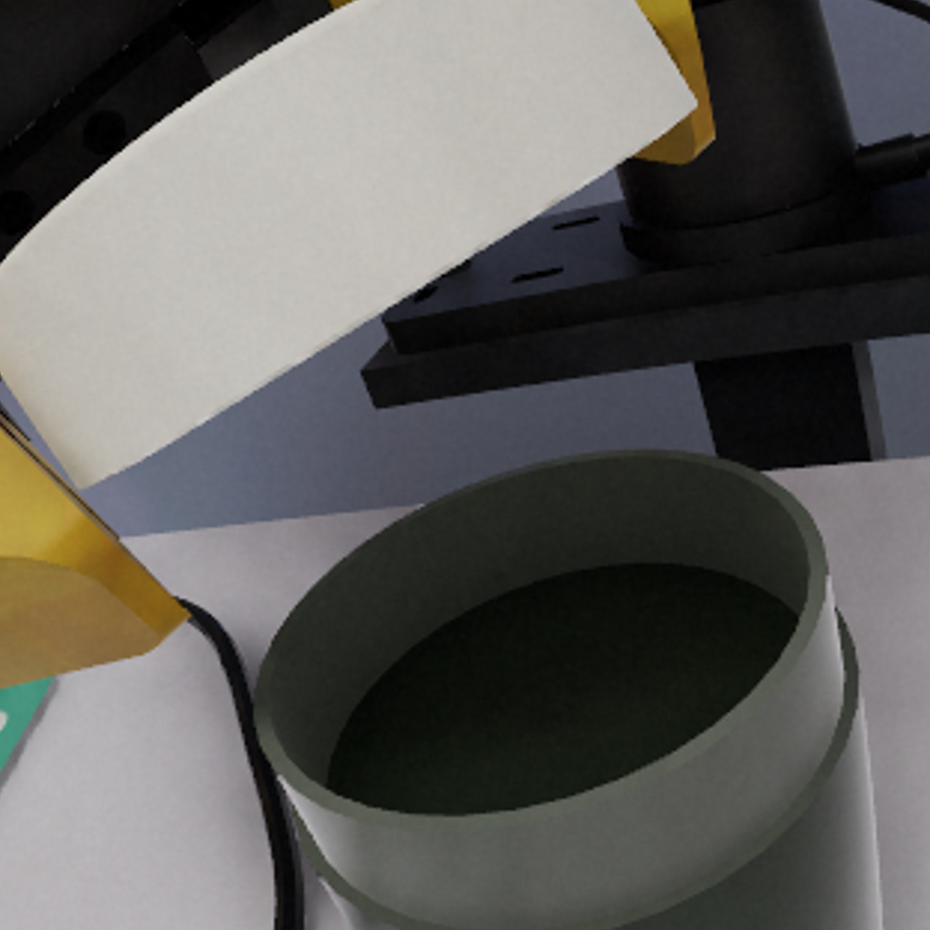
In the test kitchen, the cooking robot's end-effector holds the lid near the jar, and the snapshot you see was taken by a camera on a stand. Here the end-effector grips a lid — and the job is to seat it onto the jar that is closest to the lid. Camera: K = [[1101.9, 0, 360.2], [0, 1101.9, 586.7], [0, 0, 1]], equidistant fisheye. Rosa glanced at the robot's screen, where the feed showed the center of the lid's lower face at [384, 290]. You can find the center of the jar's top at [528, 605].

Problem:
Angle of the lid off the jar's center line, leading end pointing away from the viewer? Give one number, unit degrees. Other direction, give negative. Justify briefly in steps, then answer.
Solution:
If it were straight, the lid would be seen about 75° from end-on
It's seen about 88° from end-on
Its tail end leans 88 - 75 = 13° away from the viewer, so its leading end points toward the viewer
Answer: -13

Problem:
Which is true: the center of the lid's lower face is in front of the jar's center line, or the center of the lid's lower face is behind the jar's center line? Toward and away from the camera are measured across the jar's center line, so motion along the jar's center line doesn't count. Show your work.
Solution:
Leading end at [384, 290], jar at [528, 605]
Gap along the axis ≈ 26.6 mm
Pushed straight on, it lands at [494, 572]
Its miss has a component of 42.2 px away from the viewer
Scale that way ≈ 6.4 px/mm
Offset = 42.2 / 6.4 = 6.6 mm
Answer: Behind

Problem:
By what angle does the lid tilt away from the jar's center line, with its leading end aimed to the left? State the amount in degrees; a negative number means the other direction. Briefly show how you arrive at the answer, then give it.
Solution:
Leading end at [384, 290]
10 mm back along its center line: [313, 180]
If it were straight, that would be at [335, 170]
The difference has a component of 25.1 px to the left
At about 13.52 px/mm, that's 25.1 / 13.52 = 1.9 mm
Its tail end leans asin(1.9 / 10) = 11° that way, so its leading end points to the right
Answer: -11

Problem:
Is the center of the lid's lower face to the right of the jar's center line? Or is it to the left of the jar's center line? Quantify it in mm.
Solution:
1.7 mm left

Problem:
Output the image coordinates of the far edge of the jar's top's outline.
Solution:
[478, 479]

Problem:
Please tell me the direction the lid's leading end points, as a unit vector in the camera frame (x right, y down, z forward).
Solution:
[0.54, 0.81, 0.25]

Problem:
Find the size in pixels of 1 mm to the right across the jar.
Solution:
12.3

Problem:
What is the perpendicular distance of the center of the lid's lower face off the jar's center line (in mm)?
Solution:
6.8

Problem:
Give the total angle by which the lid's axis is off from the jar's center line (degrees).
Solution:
17
